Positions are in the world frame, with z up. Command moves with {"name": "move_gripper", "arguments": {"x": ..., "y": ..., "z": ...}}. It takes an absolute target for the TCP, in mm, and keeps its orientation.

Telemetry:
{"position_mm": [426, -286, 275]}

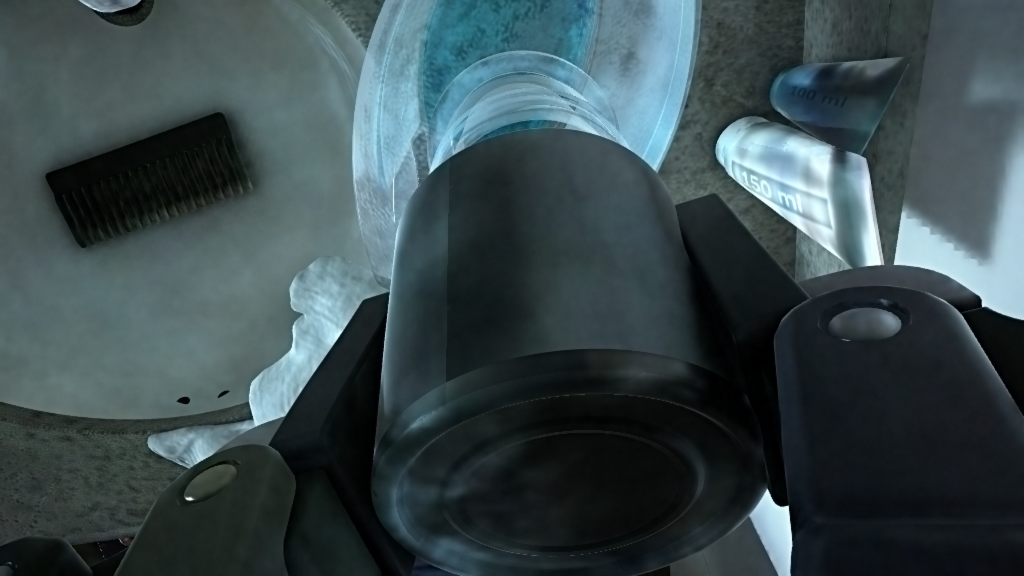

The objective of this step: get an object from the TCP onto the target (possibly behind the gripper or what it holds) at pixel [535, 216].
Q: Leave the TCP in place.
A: {"name": "move_gripper", "arguments": {"x": 426, "y": -286, "z": 275}}
